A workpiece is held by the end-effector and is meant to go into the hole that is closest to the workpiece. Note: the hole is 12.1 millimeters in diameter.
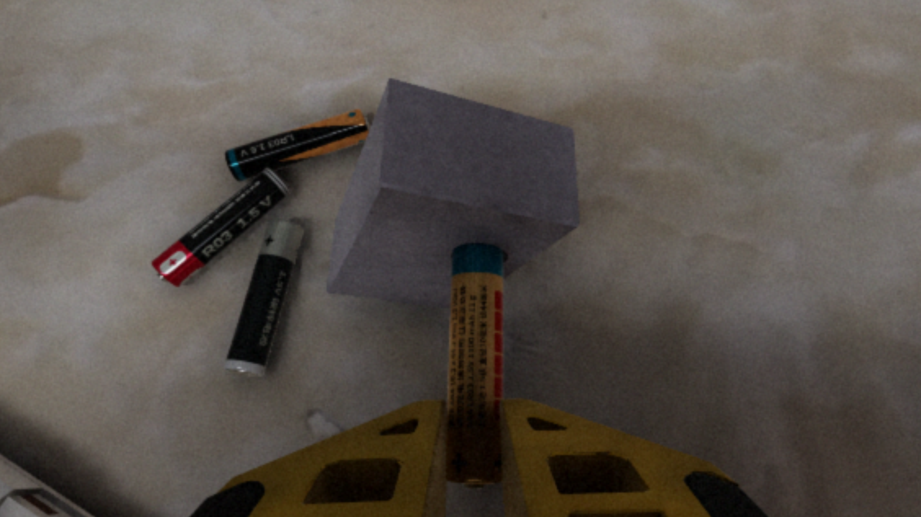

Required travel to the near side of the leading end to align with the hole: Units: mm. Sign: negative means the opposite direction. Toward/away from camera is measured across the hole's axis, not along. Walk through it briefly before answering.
Leading end at x=477, y=248, hole at x=479, y=257
Gap along the axis ≈ 0.8 mm
Pushed straight in, it lands at x=477, y=244
Its miss has a component of 12.7 px to the near side
Scale that way ≈ 1.87 px/mm
Offset = 12.7 / 1.87 = 6.8 mm
Answer: -6.8
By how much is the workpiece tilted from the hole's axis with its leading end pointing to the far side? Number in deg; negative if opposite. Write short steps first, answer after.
If it were straight, the workpiece would be seen about 67° from end-on
It's seen about 72° from end-on
Its rear end leans 72 - 67 = 5° to the far side, so its leading end points to the near side
Answer: -5
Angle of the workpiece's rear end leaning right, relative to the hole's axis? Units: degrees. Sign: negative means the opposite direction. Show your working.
Leading end at x=477, y=248
30 mm back along its center line: x=475, y=406
If it were straight, that would be at x=475, y=405
The difference has a component of 0.0 px left
At about 5.63 px/mm, that's 0.0 / 5.63 = 0.0 mm
Its rear end leans asin(0.0 / 30) = 0° that way
Answer: 0
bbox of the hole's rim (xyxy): [450, 245, 508, 267]
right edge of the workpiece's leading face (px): x=503, y=248
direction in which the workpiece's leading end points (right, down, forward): [0.02, -0.95, 0.30]
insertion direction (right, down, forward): [0.02, -0.92, 0.38]
